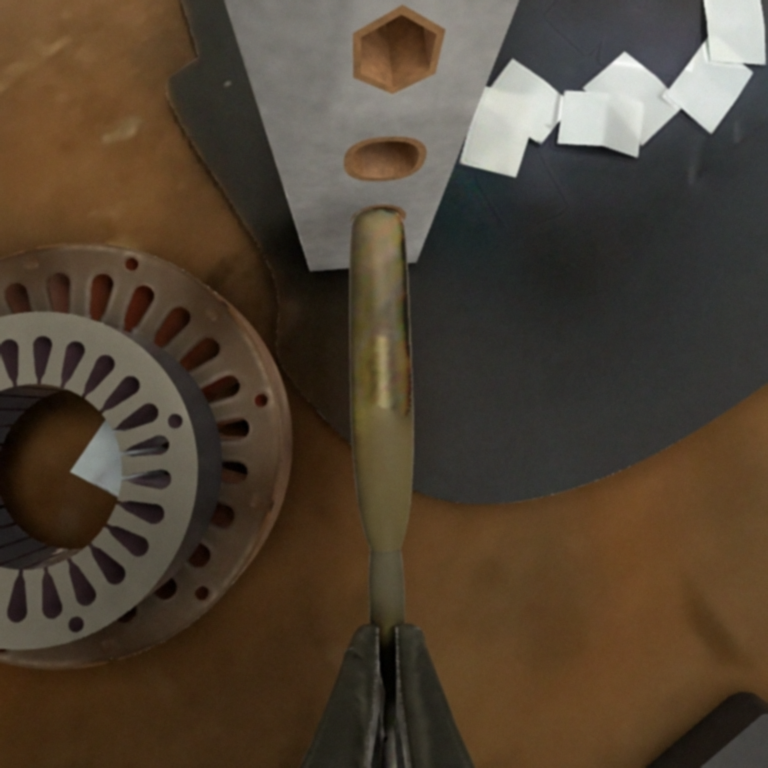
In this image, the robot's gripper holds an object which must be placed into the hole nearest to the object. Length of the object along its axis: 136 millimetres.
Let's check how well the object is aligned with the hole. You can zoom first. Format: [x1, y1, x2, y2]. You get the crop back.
[220, 70, 610, 460]
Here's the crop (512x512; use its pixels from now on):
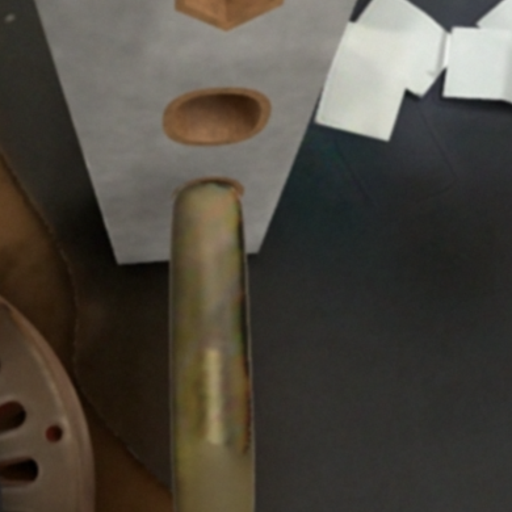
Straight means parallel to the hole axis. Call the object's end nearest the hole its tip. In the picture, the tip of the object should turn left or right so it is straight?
left
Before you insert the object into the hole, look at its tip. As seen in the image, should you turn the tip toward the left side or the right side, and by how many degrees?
The left side, 5 degrees
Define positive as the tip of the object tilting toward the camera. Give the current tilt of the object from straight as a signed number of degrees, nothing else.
3
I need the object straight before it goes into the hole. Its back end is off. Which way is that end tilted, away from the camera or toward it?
Away from the camera.
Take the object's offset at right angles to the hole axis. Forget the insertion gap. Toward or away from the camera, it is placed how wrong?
Too far away from the camera
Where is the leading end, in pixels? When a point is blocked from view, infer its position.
(206, 190)
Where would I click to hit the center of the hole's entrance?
(216, 119)
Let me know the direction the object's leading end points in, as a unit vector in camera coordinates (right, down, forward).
[-0.02, -1.00, 0.02]
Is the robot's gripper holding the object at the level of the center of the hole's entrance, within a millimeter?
no
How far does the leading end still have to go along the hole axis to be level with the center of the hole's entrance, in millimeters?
7.8 mm
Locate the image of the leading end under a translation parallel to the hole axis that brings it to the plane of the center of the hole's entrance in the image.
(201, 146)
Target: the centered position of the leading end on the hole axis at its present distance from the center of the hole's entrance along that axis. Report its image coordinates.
(222, 167)
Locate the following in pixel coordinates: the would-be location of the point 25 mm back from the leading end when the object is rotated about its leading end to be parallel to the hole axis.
(222, 337)
